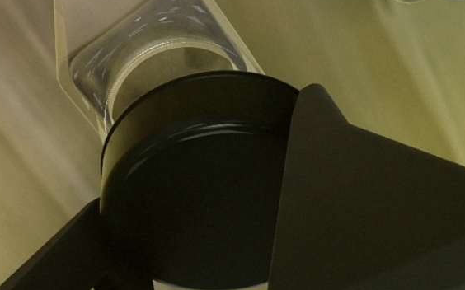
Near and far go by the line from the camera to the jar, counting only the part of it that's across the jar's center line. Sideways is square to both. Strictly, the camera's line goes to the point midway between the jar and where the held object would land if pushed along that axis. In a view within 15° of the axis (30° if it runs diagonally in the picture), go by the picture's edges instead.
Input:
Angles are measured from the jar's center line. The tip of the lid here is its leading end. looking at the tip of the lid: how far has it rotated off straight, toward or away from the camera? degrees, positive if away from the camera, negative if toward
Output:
-12°

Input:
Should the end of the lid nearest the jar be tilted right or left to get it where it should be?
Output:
left

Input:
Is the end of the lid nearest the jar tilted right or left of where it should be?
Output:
right

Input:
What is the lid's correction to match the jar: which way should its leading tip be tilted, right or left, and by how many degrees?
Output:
Left, 13 degrees

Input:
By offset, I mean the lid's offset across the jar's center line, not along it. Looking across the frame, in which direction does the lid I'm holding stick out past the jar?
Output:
To the right.

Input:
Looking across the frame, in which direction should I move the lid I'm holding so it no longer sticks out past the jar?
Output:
To the left.
